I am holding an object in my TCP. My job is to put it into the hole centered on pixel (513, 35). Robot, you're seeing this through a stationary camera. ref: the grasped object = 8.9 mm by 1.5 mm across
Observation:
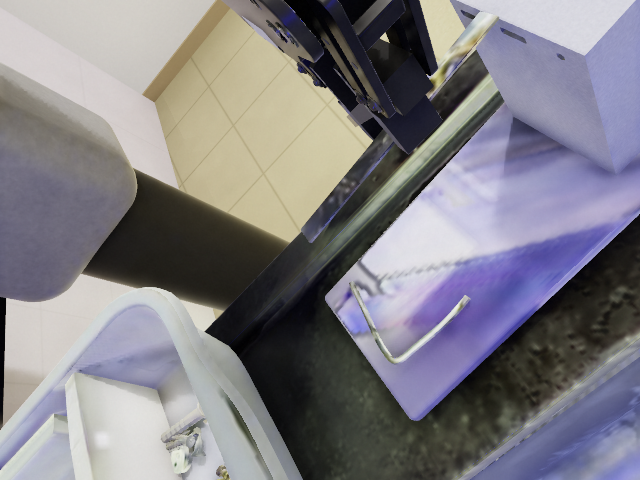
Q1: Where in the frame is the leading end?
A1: [490, 14]

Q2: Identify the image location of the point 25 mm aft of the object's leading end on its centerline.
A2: [436, 79]

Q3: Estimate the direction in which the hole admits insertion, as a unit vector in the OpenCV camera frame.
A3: [0.64, -0.74, -0.19]

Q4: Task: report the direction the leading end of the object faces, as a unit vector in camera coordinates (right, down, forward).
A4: [0.63, -0.75, -0.19]

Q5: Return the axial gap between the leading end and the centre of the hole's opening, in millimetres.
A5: 1

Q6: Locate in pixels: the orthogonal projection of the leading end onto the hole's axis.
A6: [510, 38]

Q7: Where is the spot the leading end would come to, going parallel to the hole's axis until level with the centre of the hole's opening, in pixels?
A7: [492, 11]

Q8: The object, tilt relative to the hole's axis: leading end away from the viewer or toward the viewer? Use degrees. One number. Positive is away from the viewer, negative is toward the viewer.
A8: 0

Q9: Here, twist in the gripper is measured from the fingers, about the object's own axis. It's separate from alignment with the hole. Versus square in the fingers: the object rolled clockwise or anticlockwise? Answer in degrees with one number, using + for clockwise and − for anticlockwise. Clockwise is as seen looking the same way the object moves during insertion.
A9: -1

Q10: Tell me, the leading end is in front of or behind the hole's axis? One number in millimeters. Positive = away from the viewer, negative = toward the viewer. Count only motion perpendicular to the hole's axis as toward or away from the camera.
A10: -4

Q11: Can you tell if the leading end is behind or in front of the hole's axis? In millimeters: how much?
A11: 4 mm in front

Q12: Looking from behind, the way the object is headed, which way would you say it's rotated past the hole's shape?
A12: Counterclockwise.

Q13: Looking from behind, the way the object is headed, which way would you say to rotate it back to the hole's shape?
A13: Clockwise.

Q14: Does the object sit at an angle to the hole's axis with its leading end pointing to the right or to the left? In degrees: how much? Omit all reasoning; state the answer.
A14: 1° left
